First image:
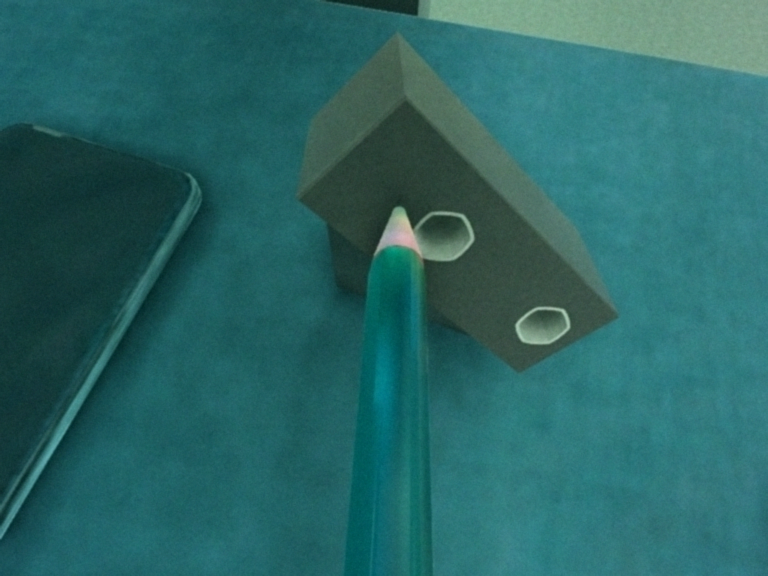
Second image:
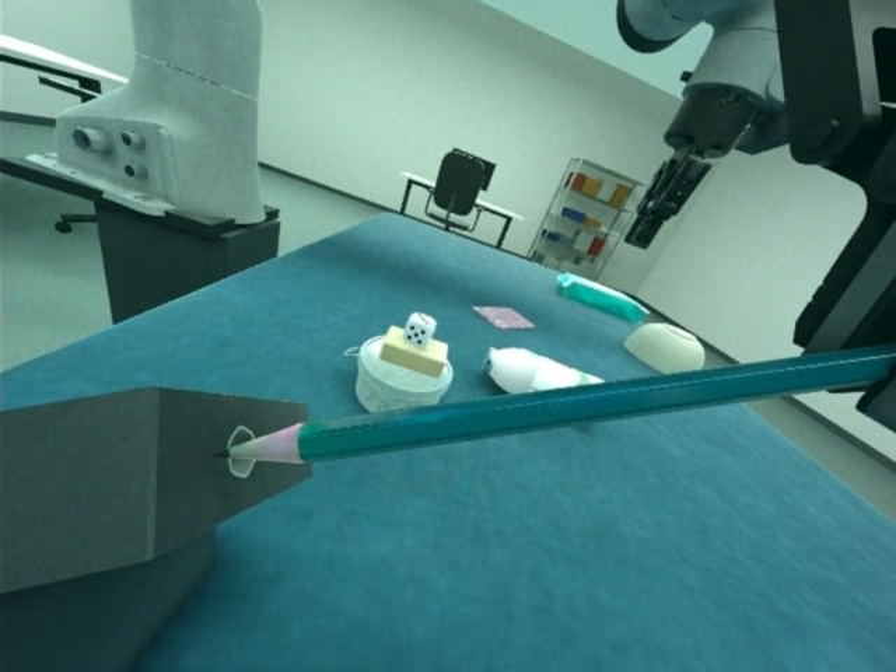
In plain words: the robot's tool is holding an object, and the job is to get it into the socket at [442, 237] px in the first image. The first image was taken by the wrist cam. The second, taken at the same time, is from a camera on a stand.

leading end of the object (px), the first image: (399, 200)
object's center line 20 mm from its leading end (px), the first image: (396, 288)
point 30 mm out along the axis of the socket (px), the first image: (466, 379)
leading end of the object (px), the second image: (214, 454)
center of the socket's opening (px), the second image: (242, 451)
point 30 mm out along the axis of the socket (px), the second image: (388, 423)
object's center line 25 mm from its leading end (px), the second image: (359, 435)
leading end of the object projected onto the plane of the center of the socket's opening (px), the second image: (207, 456)
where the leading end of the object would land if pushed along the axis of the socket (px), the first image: (399, 196)

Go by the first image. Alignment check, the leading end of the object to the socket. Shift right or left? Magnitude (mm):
right, 6.1 mm

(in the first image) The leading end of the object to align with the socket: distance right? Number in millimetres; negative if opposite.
6.1

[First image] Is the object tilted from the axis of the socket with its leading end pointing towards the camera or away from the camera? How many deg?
towards, 1 degree

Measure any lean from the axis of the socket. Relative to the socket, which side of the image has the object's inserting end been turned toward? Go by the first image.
Right

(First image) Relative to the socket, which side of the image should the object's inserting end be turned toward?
Left

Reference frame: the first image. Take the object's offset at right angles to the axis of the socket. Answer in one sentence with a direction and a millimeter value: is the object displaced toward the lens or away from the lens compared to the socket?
It is displaced 8.8 mm toward the lens.

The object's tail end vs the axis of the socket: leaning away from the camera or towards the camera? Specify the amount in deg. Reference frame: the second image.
towards, 1 degree

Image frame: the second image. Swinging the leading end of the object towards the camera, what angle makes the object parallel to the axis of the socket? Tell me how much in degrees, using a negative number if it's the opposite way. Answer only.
1
